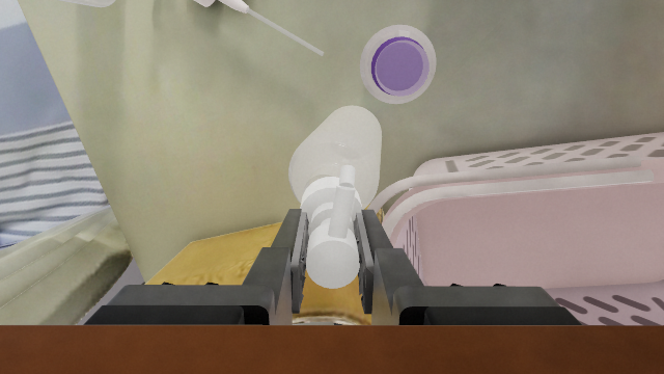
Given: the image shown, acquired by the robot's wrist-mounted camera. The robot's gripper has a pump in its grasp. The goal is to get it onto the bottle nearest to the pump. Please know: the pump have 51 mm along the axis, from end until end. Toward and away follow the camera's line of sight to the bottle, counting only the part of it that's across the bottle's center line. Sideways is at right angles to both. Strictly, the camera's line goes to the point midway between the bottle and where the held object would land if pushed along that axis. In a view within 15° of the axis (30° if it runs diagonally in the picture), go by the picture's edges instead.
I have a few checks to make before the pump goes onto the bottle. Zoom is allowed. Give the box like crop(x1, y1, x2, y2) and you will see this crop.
crop(250, 110, 440, 300)
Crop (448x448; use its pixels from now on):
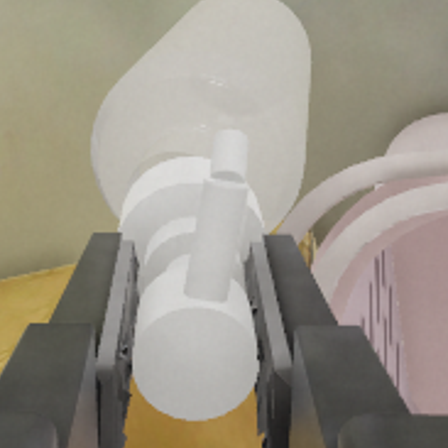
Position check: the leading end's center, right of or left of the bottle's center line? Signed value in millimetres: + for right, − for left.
4.0
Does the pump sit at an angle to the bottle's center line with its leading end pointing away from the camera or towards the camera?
away
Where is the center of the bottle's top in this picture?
(187, 177)
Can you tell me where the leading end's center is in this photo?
(190, 223)
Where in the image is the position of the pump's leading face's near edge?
(216, 159)
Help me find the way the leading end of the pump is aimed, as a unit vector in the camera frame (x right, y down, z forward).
[-0.02, -0.26, 0.96]
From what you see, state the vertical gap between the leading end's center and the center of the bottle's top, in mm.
18.2
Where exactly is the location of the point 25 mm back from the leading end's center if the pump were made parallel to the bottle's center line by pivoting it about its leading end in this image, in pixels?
(167, 285)
